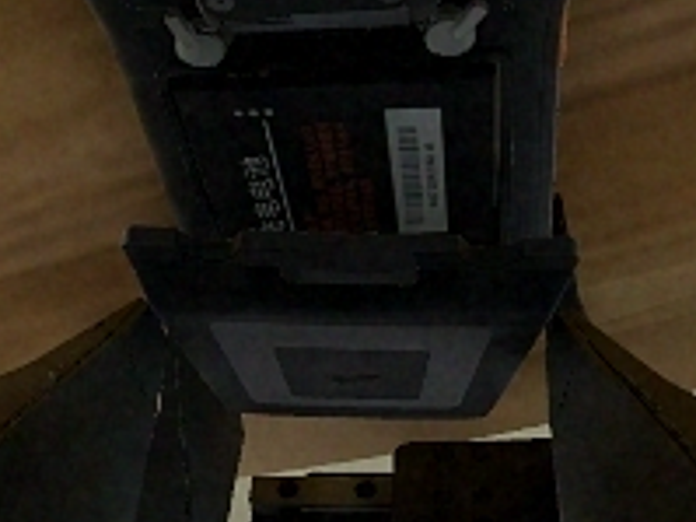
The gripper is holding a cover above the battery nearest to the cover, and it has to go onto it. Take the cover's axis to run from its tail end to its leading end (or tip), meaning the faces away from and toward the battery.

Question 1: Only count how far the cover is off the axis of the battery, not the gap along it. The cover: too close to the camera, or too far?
Too far
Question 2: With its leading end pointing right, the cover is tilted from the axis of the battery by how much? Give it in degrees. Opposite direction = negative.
-1
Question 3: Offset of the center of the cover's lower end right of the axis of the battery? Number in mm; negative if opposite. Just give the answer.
+0.7
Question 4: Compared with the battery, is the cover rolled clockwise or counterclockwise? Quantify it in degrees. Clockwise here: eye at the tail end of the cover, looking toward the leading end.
Clockwise, 6°
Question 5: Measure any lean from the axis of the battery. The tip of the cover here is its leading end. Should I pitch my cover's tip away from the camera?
Yes.
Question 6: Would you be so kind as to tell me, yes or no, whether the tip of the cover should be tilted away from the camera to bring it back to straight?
Yes
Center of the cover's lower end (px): [354, 326]
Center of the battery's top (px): [354, 228]
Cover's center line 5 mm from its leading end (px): [354, 355]
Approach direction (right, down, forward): [0.00, -0.74, 0.68]
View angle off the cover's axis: 75°
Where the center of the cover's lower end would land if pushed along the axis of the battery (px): [358, 236]
